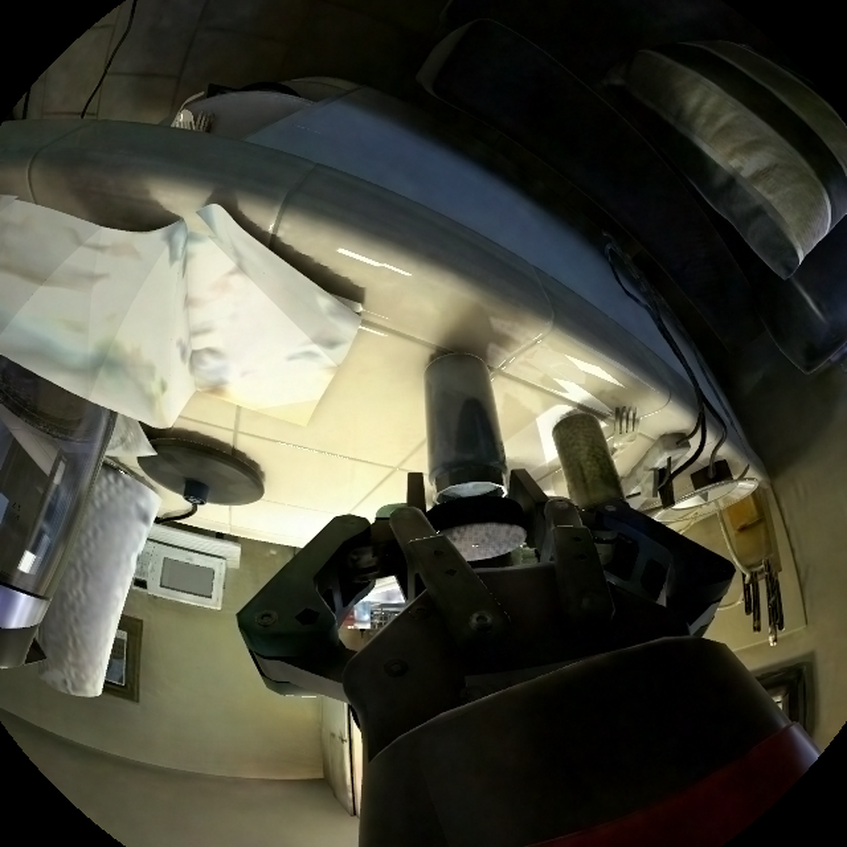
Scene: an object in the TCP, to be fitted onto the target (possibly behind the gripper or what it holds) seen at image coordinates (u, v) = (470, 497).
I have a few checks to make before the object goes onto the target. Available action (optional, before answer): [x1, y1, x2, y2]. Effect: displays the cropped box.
[370, 400, 550, 580]
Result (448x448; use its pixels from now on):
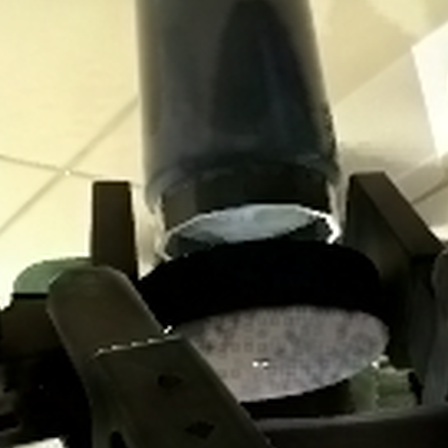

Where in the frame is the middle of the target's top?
(248, 242)

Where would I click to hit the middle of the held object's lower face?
(253, 297)

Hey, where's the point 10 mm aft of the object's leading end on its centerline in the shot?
(259, 350)

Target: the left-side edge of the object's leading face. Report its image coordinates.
(127, 310)

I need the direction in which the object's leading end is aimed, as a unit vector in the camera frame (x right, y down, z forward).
[-0.03, -0.77, 0.64]

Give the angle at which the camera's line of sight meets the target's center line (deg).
68.8°

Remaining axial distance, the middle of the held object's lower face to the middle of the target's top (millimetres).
20 mm

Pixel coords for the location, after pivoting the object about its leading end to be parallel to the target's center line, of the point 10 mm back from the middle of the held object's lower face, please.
(259, 352)

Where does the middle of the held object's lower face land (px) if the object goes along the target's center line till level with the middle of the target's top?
(242, 195)

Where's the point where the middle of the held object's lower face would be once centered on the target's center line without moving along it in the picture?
(258, 333)

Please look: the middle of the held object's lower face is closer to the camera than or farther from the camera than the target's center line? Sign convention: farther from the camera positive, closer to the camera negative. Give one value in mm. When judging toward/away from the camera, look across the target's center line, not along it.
-24

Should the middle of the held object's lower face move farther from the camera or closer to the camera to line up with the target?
Farther

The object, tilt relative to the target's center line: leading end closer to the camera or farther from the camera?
Farther

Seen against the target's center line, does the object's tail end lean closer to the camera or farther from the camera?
Closer
